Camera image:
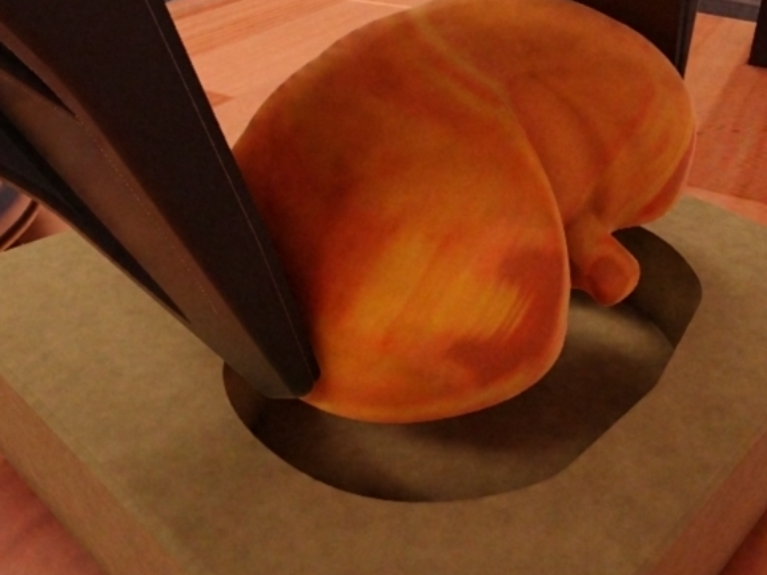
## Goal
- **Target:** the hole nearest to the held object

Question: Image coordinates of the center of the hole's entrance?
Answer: (484, 305)
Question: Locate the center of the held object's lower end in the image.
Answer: (471, 220)
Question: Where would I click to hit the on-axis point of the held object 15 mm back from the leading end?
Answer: (459, 124)
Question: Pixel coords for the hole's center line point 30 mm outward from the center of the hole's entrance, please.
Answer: (492, 81)
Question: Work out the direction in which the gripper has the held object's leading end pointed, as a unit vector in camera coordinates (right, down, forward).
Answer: [0.02, 0.69, 0.72]
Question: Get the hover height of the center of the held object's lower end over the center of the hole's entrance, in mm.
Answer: 8.9
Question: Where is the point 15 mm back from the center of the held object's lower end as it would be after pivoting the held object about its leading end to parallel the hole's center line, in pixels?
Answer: (474, 110)
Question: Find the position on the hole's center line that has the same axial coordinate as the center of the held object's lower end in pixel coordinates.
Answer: (486, 246)
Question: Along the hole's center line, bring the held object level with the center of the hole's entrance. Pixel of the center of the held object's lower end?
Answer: (470, 277)
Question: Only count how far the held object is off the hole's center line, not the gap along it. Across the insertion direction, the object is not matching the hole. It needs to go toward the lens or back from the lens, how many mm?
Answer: Toward the lens, 6.5 mm.
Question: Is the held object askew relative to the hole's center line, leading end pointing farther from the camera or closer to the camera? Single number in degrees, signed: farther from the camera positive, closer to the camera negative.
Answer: 13
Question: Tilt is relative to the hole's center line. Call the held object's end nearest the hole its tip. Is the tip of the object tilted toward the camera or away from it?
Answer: away
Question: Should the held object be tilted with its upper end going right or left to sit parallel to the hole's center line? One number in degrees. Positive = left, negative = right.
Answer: -6
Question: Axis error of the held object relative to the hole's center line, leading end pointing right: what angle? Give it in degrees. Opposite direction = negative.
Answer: 6
